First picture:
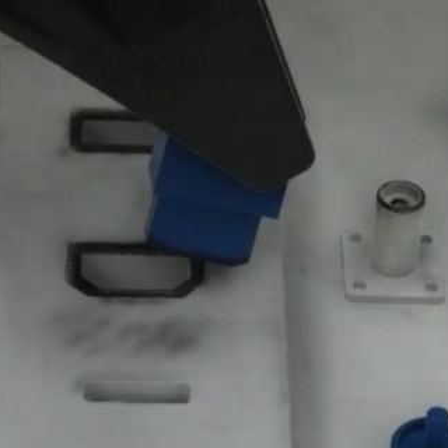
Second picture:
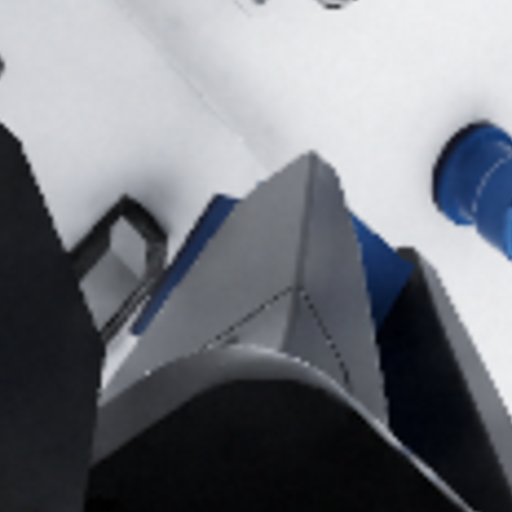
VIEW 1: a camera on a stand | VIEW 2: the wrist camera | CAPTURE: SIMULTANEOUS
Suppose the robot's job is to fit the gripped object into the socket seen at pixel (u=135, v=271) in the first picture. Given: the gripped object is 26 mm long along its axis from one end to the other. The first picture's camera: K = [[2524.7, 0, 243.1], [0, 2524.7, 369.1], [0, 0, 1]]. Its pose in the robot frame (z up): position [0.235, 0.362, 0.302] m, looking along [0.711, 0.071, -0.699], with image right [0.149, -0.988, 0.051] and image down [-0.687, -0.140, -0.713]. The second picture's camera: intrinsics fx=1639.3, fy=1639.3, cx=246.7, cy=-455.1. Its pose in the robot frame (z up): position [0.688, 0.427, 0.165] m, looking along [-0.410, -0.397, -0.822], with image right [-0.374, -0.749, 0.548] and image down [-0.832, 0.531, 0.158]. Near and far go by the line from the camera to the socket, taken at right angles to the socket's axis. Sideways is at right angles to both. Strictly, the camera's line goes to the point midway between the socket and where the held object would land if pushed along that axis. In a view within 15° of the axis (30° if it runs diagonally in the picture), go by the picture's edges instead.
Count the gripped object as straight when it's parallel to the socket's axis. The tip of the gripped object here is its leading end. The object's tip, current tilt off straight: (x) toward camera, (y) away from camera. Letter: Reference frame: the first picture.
x
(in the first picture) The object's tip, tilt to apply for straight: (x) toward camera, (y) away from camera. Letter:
y
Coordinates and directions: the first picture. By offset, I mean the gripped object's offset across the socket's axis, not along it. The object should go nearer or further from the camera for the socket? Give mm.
Further, 2.8 mm.
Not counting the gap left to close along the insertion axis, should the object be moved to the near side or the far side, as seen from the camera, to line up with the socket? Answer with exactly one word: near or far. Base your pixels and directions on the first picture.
far
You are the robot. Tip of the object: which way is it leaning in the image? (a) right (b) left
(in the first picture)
b
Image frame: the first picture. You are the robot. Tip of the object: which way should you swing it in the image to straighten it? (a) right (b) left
a
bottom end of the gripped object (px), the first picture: [196, 249]
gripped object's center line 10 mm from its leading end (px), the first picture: [211, 195]
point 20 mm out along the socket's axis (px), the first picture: [138, 180]
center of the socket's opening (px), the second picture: [88, 303]
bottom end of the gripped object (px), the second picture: [198, 282]
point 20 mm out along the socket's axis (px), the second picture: [178, 406]
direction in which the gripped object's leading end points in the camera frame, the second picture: [-0.50, 0.22, 0.84]
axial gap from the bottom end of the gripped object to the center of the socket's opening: 7.9 mm
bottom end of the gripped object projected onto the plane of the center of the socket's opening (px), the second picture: [162, 247]
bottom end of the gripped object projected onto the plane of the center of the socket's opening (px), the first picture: [195, 285]
